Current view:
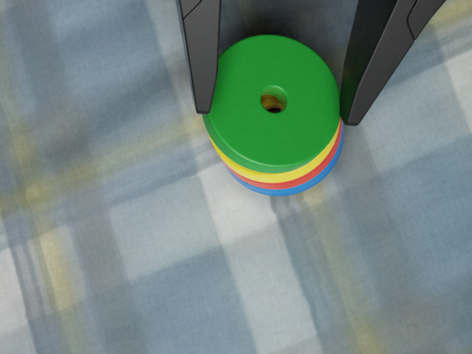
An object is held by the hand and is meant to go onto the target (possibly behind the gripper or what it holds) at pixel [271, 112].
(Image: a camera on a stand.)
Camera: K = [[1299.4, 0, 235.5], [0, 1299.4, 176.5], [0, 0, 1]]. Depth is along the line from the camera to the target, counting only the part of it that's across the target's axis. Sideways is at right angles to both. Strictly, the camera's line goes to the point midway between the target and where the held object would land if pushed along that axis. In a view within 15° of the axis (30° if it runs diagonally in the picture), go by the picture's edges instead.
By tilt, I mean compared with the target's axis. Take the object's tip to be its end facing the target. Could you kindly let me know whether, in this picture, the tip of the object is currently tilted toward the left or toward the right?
The tip is tilted toward the left.
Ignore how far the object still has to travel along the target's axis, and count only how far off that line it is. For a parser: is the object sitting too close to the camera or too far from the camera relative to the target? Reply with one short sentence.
It is too close to the camera.
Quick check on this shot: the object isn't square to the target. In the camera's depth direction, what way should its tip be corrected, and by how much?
Toward the camera, 9°
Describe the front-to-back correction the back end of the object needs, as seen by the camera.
Leaning away from the camera
